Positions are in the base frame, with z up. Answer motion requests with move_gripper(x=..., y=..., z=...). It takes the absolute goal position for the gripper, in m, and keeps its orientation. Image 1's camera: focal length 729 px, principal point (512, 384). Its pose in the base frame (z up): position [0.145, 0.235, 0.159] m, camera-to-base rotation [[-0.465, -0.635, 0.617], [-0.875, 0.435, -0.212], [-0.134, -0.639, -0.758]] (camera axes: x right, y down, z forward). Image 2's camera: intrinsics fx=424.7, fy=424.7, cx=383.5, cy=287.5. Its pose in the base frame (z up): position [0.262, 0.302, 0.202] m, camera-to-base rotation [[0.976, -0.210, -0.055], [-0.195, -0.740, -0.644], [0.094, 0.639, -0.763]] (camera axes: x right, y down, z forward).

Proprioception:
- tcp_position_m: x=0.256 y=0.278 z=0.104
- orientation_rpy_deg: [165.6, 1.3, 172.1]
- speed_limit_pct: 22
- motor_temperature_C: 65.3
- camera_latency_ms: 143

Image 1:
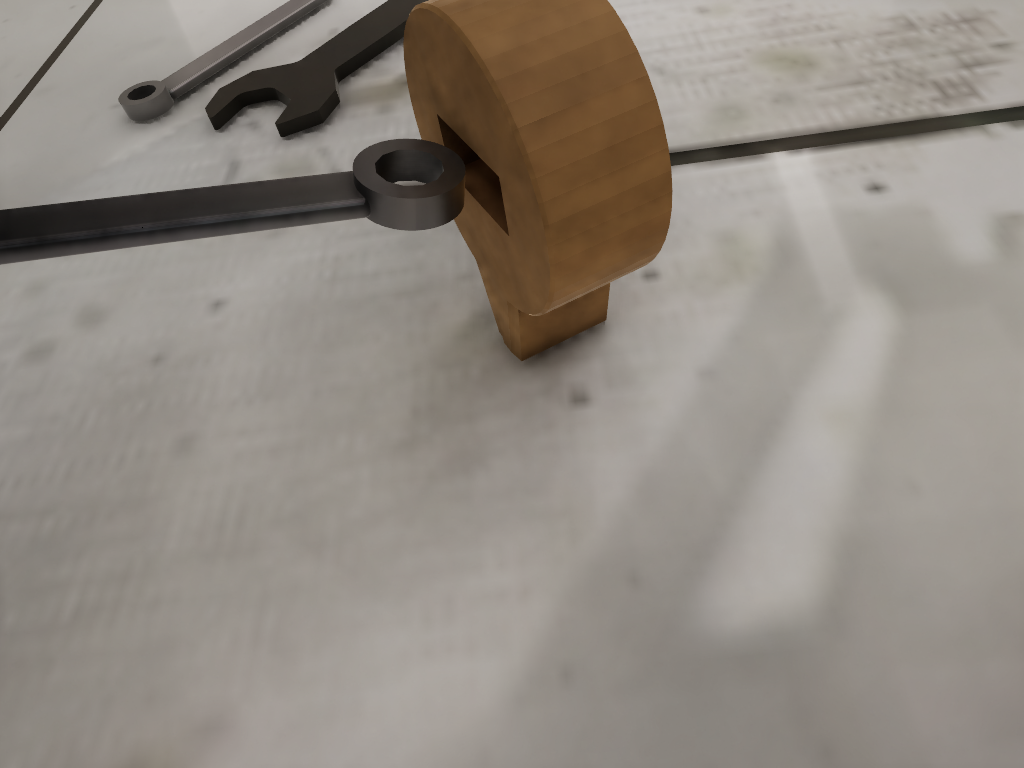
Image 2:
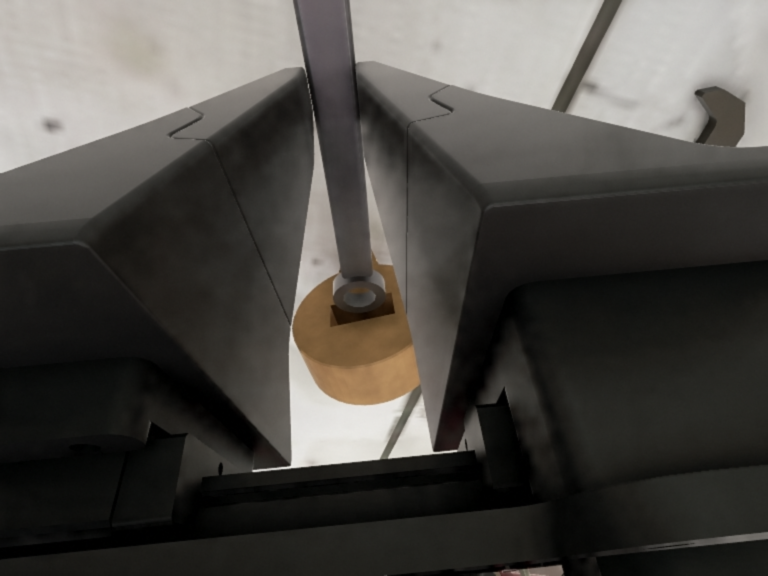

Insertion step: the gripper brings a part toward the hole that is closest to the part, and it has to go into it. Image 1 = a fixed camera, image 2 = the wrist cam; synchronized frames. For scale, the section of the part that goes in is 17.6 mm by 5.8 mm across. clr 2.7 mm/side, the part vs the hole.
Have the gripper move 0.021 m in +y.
move_gripper(x=0.256, y=0.299, z=0.104)
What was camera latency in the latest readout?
143 ms
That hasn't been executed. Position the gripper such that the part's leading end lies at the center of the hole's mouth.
move_gripper(x=0.256, y=0.276, z=0.104)
